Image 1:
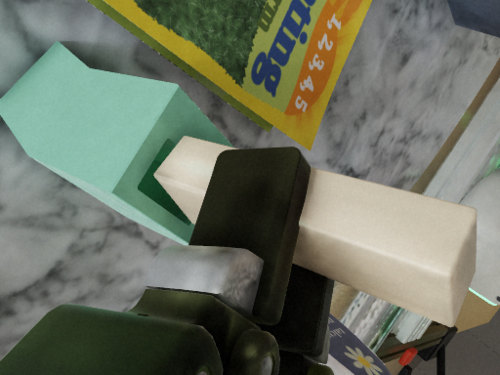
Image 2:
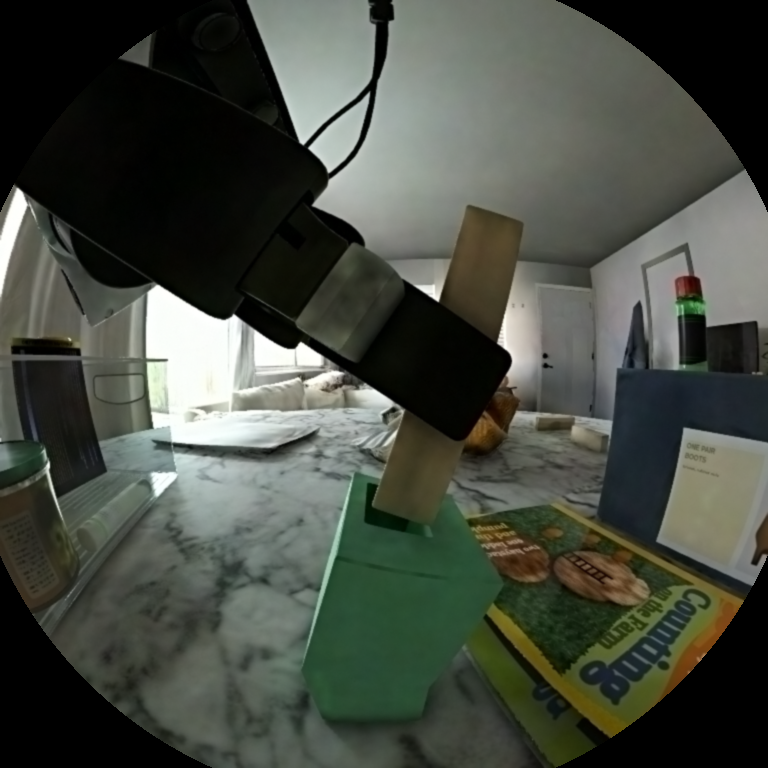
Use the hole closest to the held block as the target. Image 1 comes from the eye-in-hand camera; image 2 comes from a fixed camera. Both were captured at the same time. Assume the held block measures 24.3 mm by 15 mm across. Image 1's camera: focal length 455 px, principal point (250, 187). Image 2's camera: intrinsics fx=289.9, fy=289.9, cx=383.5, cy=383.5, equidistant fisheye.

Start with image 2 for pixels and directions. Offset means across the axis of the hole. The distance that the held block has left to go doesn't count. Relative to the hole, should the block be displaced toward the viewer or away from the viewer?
Toward the viewer

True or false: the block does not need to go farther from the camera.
True

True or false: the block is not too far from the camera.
False

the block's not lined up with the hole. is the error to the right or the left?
to the right

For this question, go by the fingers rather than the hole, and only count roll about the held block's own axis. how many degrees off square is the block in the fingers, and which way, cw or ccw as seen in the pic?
8° cw

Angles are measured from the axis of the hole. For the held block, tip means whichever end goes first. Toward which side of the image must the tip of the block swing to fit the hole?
Right

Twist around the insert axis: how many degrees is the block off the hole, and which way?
10°, clockwise

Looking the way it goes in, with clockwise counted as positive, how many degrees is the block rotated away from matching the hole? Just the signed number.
+10

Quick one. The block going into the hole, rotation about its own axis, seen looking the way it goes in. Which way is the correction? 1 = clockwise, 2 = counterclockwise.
2
